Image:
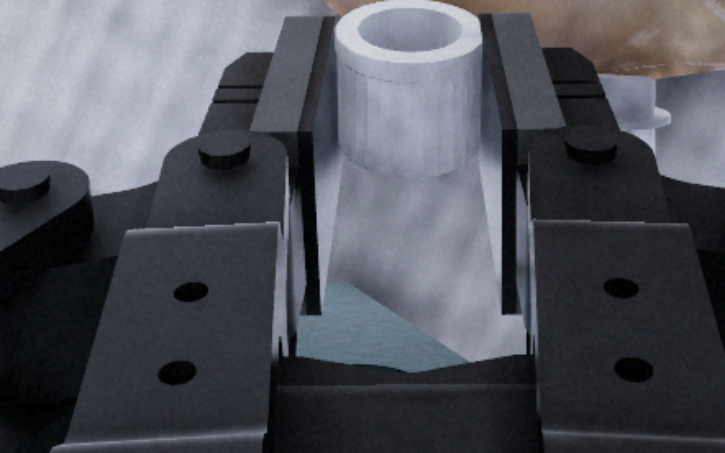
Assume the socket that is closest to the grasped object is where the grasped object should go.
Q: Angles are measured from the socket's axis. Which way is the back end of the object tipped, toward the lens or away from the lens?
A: Toward the lens
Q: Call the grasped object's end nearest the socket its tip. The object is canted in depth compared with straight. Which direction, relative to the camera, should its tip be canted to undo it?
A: Toward the camera
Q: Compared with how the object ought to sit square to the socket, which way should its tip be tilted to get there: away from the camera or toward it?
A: Toward it
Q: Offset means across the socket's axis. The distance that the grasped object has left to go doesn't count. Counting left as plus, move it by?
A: 7.0 mm
